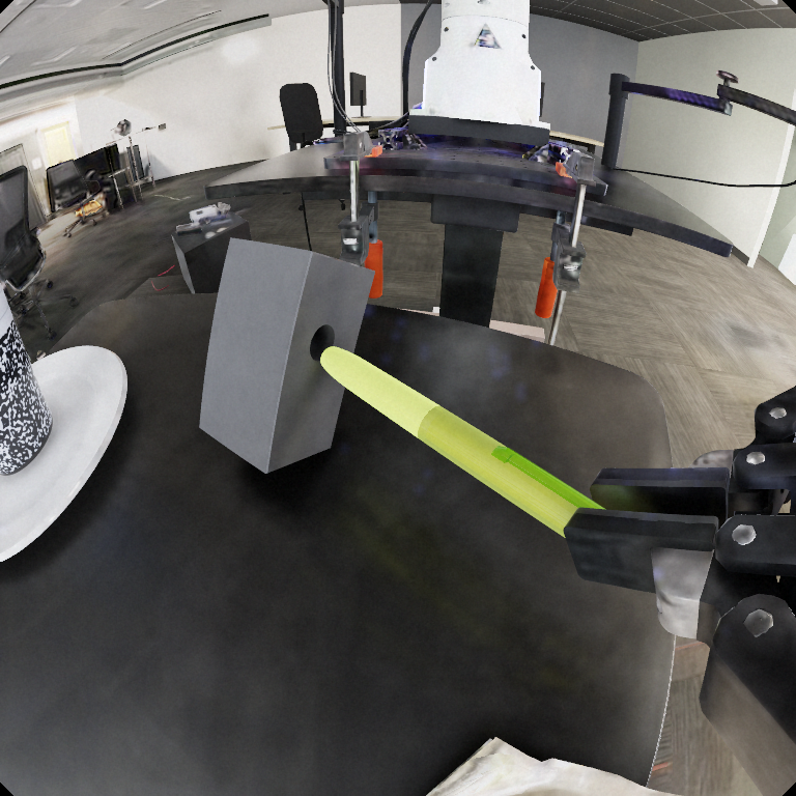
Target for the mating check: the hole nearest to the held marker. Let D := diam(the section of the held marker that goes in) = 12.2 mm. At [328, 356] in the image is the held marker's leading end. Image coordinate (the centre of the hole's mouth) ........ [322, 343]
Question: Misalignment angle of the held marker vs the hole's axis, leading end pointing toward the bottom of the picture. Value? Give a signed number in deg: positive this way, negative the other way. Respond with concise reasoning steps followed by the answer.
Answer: Leading end at [328, 356]
50 mm back along its center line: [427, 421]
If it were straight, that would be at [445, 402]
The difference has a component of 23.0 px toward the bottom of the picture
At about 3.07 px/mm, that's 23.0 / 3.07 = 7.5 mm
Its back end leans asin(7.5 / 50) = 9° that way, so its leading end points toward the top of the picture
Answer: -9
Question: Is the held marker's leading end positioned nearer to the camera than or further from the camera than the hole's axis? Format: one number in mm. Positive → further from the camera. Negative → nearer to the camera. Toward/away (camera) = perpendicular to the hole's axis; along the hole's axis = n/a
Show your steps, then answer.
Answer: Leading end at [328, 356], hole at [322, 343]
Gap along the axis ≈ 2.1 mm
Pushed straight in, it lands at [324, 354]
Its miss has a component of 5.6 px further from the camera
Scale that way ≈ 1.47 px/mm
Offset = 5.6 / 1.47 = 3.8 mm
Answer: 3.8
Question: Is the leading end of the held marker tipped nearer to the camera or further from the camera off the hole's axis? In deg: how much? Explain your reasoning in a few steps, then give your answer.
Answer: If it were straight, the held marker would be seen about 56° from end-on
It's seen about 48° from end-on
Its back end leans 56 - 48 = 8° nearer to the camera, so its leading end points further from the camera
Answer: Further, 8°
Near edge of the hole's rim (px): [311, 338]
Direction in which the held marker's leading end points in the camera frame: [-0.73, -0.47, 0.50]
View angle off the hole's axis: 55°
